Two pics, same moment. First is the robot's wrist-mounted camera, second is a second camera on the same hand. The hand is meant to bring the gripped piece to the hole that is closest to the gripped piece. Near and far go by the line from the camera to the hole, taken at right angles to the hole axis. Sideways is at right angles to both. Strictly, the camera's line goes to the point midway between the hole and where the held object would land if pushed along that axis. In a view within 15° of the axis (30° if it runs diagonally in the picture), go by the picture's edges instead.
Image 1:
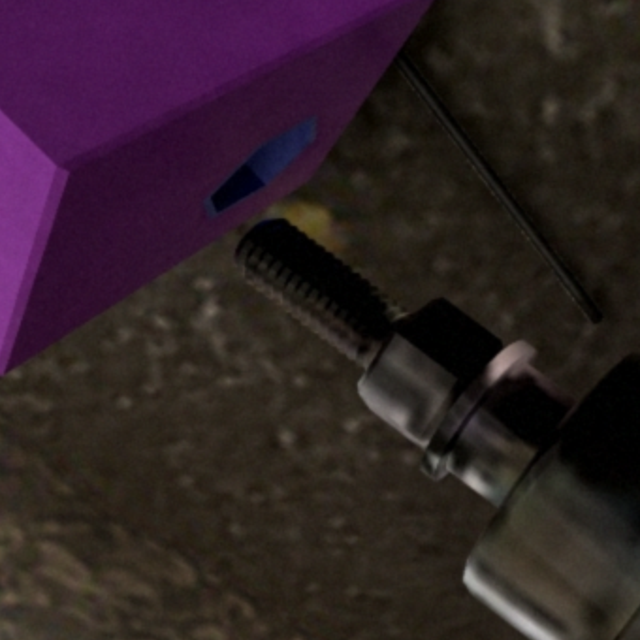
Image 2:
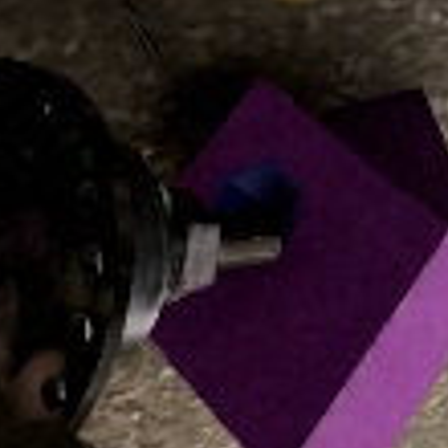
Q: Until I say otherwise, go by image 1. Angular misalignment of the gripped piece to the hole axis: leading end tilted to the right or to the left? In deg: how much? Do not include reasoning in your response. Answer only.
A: Left, 9 degrees

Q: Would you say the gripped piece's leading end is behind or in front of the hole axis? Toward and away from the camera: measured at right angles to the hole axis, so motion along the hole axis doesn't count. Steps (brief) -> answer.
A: Image 1: leading end at x=256, y=243, hole at x=262, y=167
Image 2: leading end at x=264, y=237, hole at x=255, y=209
Let g be the gap along the axis, d the offset away from image 1's camera, and s the offset to the right in image 1
s ≈ -5.9 mm
In image 1 it looks 5.2 mm out along the axis: 0.98 g + 0.22 d + 0.01 s = 5.2
In image 2 it looks 2.4 mm across the axis (down is positive): -0.9 d + 0.43 s = 2.4
Solving: g = 6.6 mm, d = -5.5 mm
Answer: In front

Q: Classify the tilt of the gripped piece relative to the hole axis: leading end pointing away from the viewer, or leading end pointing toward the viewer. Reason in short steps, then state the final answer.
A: If it were straight, the gripped piece would be seen about 80° from end-on
It's seen about 63° from end-on
Its tail end leans 80 - 63 = 17° toward the viewer, so its leading end points away from the viewer
Answer: Away
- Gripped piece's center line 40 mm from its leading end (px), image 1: x=565, y=473
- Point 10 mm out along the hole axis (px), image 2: x=228, y=191
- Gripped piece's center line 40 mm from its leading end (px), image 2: x=72, y=252
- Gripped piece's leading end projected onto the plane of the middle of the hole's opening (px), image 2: x=282, y=248
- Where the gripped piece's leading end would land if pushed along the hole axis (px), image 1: x=209, y=194
